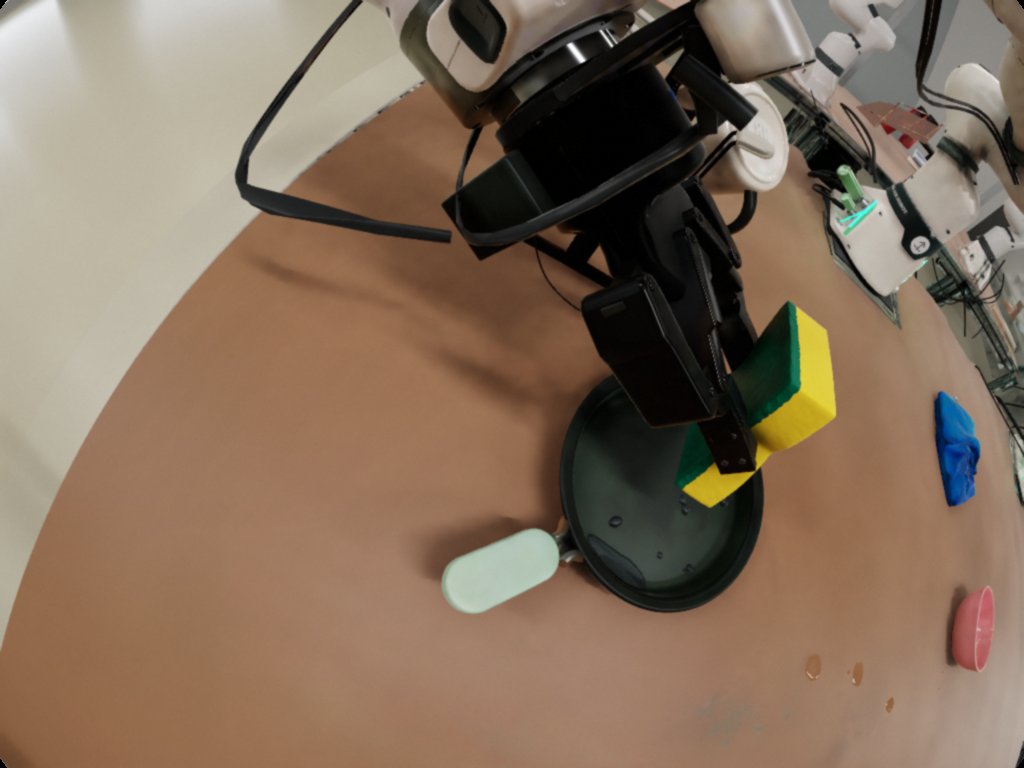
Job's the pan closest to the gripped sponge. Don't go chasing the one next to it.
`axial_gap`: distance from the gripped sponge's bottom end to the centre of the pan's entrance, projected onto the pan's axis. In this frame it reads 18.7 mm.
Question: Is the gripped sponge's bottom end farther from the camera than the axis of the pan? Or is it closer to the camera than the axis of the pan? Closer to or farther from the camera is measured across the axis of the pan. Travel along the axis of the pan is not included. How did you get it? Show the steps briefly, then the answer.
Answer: Leading end at [702, 450], pan at [678, 483]
Gap along the axis ≈ 18.7 mm
Pushed straight in, it lands at [685, 457]
Its miss has a component of 13.8 px farther from the camera
Scale that way ≈ 1.17 px/mm
Offset = 13.8 / 1.17 = 11.8 mm
So: farther

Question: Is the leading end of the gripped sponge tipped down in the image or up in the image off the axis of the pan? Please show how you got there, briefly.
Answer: Leading end at [702, 450]
50 mm back along its center line: [751, 407]
If it were straight, that would be at [758, 427]
The difference has a component of 22.1 px up in the image
At about 1.82 px/mm, that's 22.1 / 1.82 = 12.1 mm
Its rear end leans asin(12.1 / 50) = 14° that way, so its leading end points down in the image
So: down

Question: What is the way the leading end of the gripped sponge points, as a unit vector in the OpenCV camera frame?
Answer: [-0.24, 0.58, 0.78]

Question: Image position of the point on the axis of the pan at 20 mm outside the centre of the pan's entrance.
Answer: [697, 477]

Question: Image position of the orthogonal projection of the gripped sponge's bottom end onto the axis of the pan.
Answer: [696, 478]
